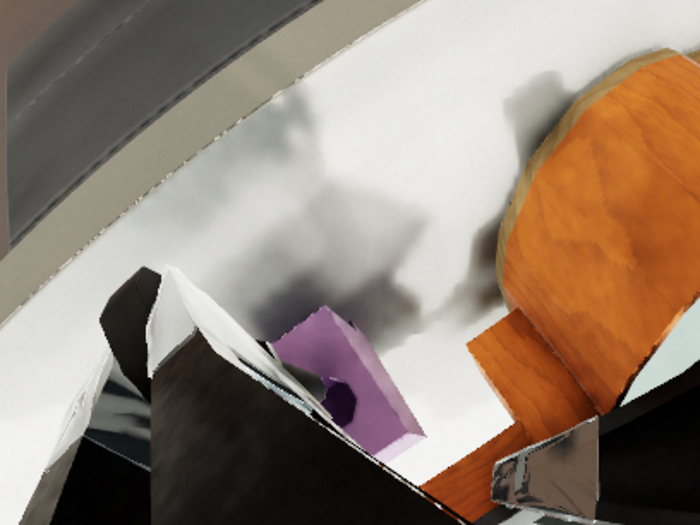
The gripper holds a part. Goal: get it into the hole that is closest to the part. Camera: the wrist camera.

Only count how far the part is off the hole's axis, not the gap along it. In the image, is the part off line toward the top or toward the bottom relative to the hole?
Toward the top
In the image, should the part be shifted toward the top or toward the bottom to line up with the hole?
Toward the bottom
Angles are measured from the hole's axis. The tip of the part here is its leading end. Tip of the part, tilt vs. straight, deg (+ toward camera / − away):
6°
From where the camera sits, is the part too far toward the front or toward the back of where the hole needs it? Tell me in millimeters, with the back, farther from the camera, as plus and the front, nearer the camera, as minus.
+3.0 mm
